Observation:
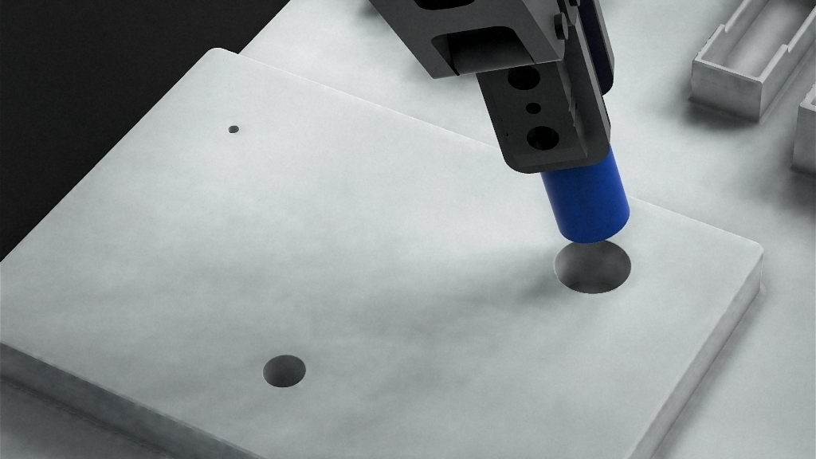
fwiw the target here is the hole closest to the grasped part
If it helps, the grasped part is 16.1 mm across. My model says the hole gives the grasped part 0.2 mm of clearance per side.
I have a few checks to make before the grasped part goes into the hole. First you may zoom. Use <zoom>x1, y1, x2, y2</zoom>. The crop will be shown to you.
<zoom>450, 170, 670, 390</zoom>
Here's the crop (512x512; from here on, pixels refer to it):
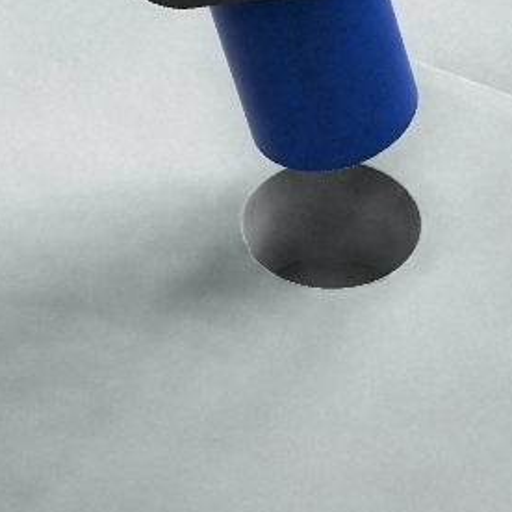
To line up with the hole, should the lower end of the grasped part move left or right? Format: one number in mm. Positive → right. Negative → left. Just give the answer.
0
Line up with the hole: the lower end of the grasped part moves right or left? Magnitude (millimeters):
0 mm
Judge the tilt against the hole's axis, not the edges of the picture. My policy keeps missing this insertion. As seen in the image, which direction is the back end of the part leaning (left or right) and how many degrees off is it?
Left, 13.6 degrees
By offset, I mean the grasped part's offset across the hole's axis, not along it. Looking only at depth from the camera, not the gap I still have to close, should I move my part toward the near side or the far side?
Toward the near side.
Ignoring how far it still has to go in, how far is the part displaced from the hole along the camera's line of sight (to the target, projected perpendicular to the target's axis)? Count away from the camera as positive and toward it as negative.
+3 mm
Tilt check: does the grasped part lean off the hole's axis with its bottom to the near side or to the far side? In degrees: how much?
near side, 1.7 degrees
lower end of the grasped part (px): (335, 114)
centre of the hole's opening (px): (330, 222)
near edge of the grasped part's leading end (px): (333, 174)
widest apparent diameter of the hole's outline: 178 px
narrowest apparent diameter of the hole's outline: 127 px
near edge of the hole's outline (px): (329, 287)
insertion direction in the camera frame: [0.05, 0.71, 0.71]
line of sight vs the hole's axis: 43.9 degrees
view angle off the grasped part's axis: 48.4 degrees
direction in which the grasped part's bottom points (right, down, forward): [0.28, 0.71, 0.65]
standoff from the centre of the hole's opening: 12 mm
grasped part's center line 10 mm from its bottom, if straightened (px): (336, 38)
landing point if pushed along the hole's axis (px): (333, 201)
